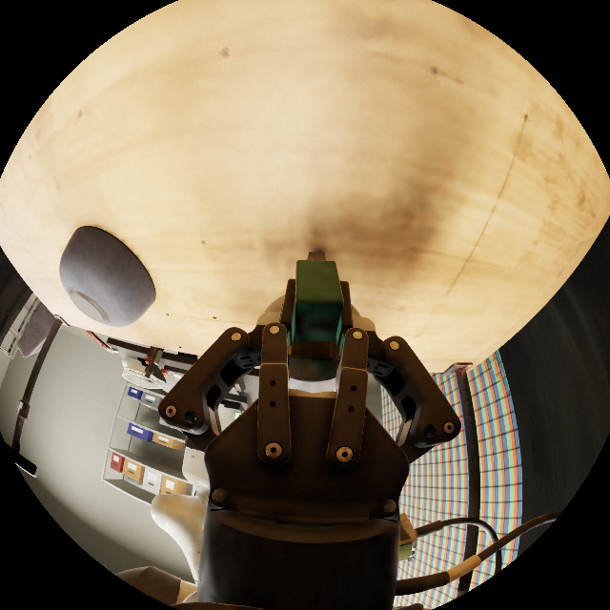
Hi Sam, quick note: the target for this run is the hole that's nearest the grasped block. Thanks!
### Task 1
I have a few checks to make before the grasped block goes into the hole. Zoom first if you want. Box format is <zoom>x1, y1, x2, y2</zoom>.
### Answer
<zoom>250, 260, 370, 380</zoom>
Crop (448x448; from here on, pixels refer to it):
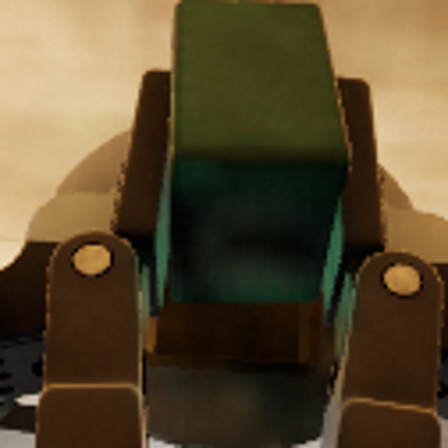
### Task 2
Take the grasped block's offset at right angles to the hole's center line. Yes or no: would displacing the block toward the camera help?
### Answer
Yes
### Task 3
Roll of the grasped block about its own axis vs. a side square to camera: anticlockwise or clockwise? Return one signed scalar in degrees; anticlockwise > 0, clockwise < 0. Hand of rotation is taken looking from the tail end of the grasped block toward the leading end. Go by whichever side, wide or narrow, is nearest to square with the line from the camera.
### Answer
7
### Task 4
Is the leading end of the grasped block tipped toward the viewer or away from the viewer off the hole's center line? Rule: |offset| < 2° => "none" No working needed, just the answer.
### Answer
Toward
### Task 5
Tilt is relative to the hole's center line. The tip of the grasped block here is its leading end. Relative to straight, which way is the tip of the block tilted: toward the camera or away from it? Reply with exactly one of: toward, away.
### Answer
toward
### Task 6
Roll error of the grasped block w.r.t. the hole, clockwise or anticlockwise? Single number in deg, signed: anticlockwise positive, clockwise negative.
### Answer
5
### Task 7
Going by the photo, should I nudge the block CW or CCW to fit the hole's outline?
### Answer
Nudge it 5° CW.
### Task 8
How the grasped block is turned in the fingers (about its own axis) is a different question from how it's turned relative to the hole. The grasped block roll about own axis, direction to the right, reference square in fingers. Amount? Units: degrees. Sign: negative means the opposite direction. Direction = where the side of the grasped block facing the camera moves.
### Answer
5
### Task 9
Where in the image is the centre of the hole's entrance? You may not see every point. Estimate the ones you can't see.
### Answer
(233, 256)
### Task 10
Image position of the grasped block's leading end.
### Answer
(240, 219)
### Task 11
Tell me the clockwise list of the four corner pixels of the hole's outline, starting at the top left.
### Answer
(166, 162), (311, 172), (310, 364), (142, 353)
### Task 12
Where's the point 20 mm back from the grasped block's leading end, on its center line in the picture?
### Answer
(248, 142)
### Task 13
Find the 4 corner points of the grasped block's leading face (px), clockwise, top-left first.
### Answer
(171, 144), (299, 146), (319, 307), (169, 307)
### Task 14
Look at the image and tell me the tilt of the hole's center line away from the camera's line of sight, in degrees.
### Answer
32
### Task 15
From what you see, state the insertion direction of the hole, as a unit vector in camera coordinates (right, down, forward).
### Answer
[-0.01, 0.62, 0.78]
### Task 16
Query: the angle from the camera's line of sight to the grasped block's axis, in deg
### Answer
40
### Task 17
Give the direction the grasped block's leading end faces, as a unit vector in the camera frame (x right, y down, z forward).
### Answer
[-0.04, 0.69, 0.72]
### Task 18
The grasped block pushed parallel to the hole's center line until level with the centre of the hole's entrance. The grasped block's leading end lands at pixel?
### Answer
(239, 229)
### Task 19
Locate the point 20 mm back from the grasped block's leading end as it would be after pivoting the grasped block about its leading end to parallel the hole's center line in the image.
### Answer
(245, 150)
